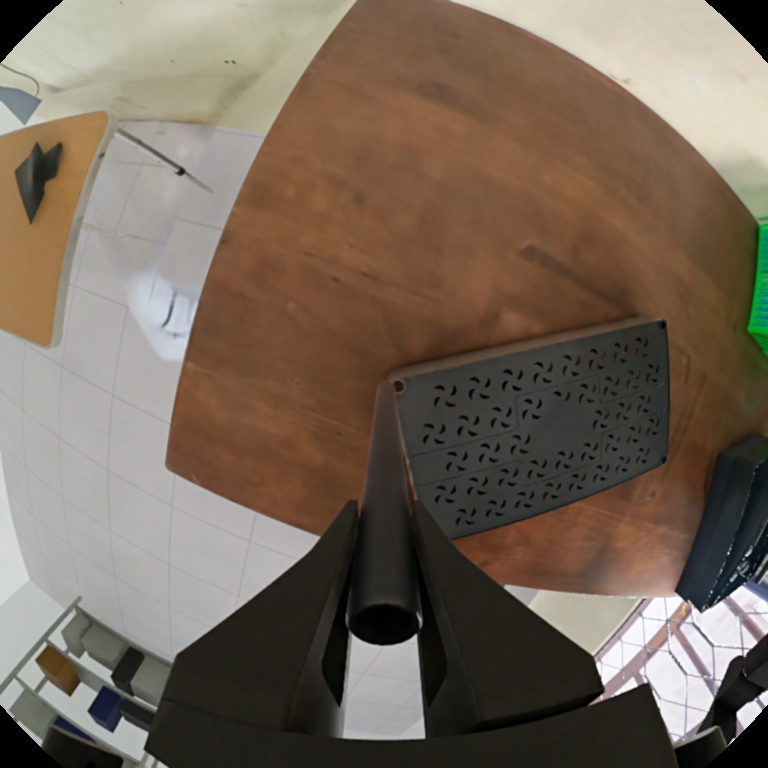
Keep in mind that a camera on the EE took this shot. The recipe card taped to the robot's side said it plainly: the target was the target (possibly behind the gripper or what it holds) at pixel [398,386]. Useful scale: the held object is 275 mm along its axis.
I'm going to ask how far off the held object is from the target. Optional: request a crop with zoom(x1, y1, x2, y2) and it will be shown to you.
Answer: zoom(320, 330, 420, 430)
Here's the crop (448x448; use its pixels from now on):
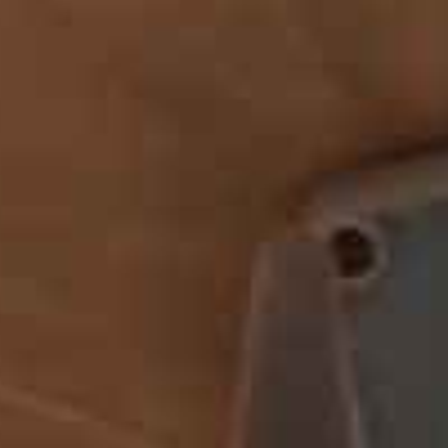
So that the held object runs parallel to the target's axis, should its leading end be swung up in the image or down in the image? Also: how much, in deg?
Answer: Up, 0.6°
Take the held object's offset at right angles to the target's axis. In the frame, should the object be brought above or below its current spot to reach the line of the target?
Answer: Below
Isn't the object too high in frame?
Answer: Yes
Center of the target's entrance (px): [350, 253]
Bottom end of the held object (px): [295, 254]
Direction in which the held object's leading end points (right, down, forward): [0.01, -0.17, 0.99]
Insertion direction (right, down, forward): [-0.02, -0.18, 0.98]
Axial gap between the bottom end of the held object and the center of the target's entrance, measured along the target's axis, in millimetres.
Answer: Hard to tell from nearly end-on: roughly 29 to 66 mm. A look from the side would help.
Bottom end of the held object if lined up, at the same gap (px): [359, 285]
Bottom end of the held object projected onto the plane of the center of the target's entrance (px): [291, 225]
